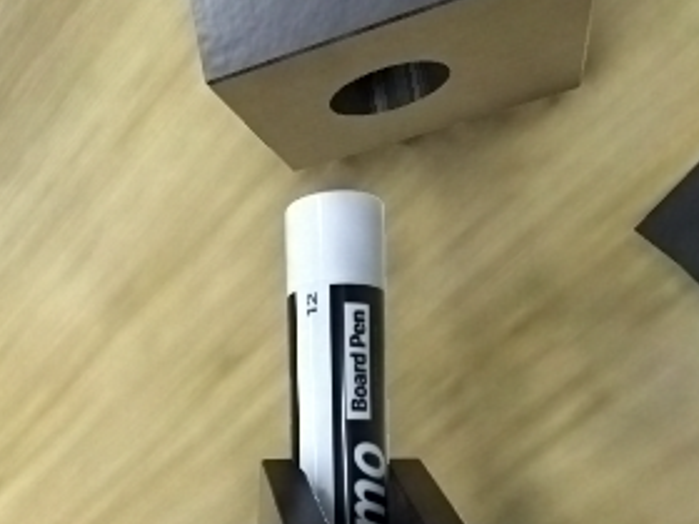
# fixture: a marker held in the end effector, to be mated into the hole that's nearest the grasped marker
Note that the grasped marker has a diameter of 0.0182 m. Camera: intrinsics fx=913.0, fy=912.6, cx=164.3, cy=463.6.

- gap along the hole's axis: 21 mm
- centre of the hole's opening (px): (388, 89)
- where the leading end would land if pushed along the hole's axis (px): (314, 99)
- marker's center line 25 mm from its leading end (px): (336, 338)

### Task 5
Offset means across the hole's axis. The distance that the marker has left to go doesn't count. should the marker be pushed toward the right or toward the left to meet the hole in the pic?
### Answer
toward the right

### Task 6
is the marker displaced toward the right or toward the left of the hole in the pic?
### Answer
toward the left
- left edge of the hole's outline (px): (329, 106)
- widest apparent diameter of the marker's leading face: 100 px
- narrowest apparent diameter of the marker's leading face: 36 px

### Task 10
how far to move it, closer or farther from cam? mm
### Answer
farther, 6 mm

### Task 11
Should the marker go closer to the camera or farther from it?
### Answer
Farther

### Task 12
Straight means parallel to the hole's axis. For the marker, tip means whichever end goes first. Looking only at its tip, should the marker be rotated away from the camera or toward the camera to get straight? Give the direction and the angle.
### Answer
Toward the camera, 7°
